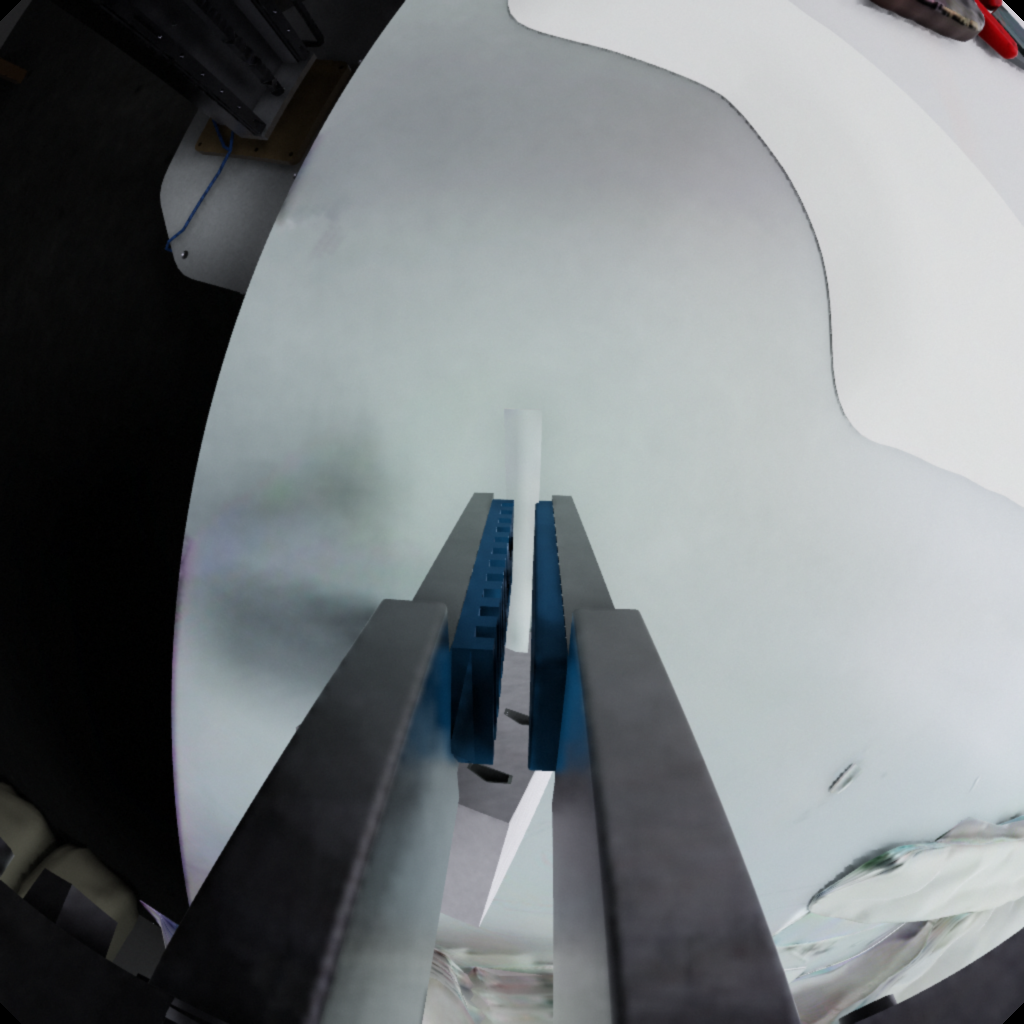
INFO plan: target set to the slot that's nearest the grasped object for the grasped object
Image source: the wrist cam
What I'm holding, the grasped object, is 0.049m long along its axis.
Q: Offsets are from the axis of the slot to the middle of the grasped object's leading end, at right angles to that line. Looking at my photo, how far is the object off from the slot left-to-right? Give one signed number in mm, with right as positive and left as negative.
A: -4.4 mm
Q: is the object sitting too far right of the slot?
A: no
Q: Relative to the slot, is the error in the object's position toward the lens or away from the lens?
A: Away from the lens
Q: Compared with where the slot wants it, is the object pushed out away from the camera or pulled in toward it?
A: Pushed out
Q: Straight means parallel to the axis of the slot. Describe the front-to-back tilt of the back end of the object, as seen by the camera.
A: Leaning toward the camera
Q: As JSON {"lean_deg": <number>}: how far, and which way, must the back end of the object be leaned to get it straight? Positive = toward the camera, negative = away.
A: {"lean_deg": -7}
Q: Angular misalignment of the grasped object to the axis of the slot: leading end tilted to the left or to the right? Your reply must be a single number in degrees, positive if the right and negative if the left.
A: 8
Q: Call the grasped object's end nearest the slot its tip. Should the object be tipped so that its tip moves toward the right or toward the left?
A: Its tip should move toward the left.
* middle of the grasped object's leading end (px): [516, 649]
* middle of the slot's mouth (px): [522, 719]
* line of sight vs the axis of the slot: 53°
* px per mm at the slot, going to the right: 4.6
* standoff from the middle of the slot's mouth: 16.0 mm
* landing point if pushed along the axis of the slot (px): [503, 710]
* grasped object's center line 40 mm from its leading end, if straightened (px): [554, 457]
